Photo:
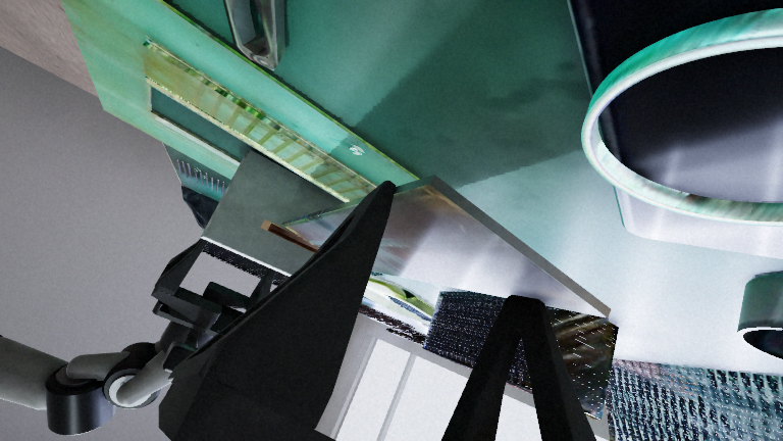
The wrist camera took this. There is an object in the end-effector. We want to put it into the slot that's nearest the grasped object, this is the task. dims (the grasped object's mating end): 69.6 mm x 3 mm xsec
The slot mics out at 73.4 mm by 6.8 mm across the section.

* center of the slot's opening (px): (307, 245)
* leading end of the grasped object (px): (317, 245)
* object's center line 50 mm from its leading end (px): (331, 245)
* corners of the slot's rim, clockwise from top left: (271, 223), (344, 258), (341, 265), (267, 230)
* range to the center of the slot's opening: 37.2 cm
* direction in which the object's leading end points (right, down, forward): [-0.38, 0.05, 0.92]
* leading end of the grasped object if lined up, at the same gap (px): (310, 245)
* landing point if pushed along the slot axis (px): (314, 245)
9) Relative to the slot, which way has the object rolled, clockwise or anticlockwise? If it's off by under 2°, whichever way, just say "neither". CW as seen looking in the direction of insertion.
clockwise
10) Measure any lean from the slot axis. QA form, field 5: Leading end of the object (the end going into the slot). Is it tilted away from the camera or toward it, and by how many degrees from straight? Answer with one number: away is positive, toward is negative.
5°
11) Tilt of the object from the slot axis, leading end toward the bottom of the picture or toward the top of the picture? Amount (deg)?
up, 1°
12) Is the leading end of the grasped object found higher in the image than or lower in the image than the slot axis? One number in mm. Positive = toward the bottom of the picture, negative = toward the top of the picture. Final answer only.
+0.1
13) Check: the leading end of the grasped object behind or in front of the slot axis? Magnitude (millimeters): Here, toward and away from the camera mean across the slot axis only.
behind, 5.8 mm
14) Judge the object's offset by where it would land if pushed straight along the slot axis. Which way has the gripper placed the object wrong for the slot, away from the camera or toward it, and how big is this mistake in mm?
Away from the camera, 5.8 mm.
